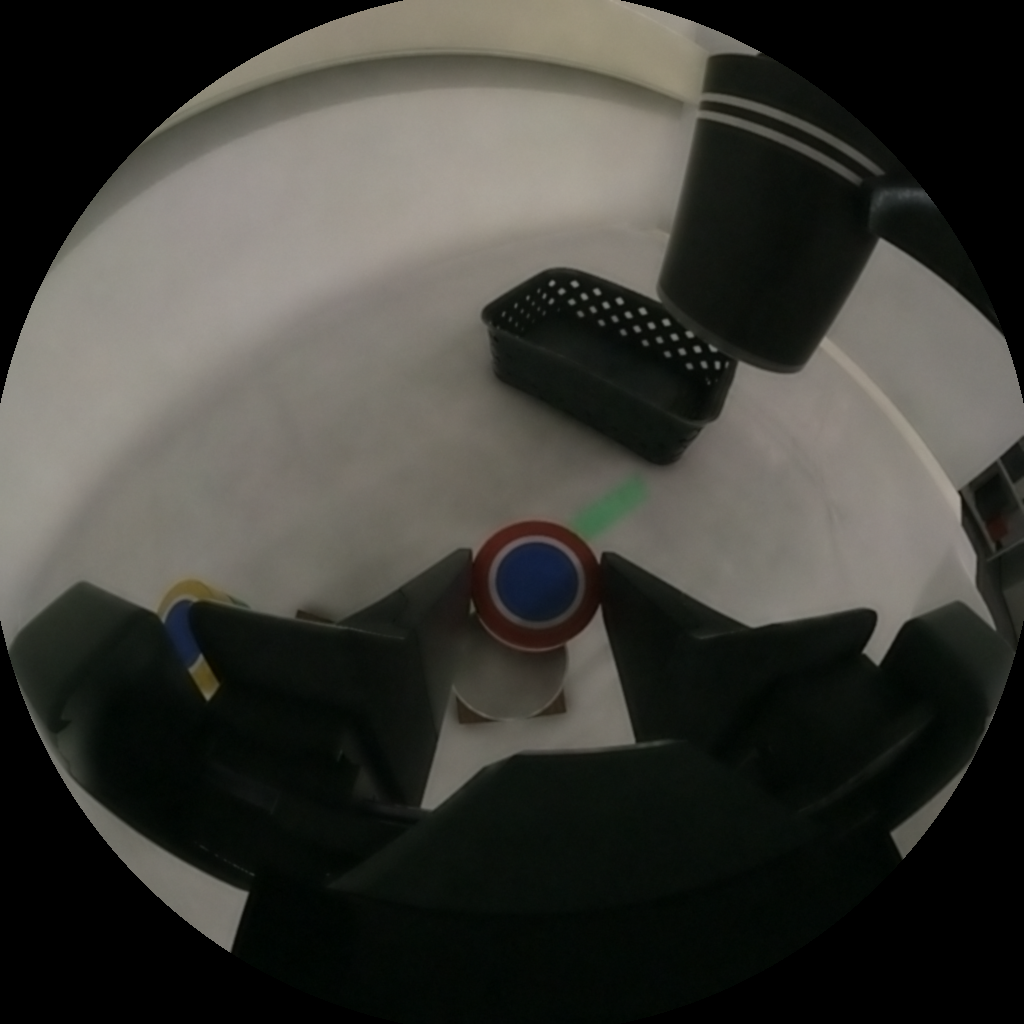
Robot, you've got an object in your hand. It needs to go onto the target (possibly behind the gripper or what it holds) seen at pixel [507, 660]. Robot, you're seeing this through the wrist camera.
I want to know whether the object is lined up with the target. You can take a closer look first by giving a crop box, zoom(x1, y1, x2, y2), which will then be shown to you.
zoom(330, 350, 730, 750)
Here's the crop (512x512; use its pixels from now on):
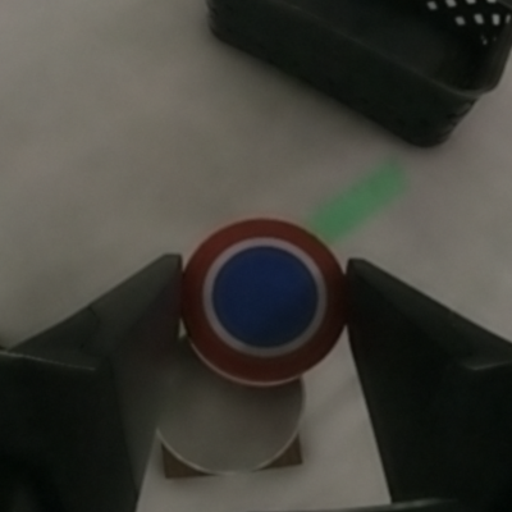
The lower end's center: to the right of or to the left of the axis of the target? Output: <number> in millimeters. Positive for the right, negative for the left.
+8.7
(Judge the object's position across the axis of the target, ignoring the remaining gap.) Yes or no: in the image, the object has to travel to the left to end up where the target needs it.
Yes
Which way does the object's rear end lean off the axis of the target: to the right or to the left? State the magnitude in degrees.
0°
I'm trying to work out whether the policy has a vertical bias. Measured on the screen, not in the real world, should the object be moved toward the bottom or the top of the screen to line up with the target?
Bottom
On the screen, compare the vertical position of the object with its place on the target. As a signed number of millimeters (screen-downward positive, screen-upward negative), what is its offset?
-23.0 mm
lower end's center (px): (261, 308)
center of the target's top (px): (227, 397)
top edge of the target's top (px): (227, 320)
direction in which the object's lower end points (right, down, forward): [-0.02, 0.44, 0.90]
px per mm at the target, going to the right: 4.0
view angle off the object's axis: 15°
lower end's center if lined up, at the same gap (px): (227, 397)
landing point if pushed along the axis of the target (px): (260, 310)
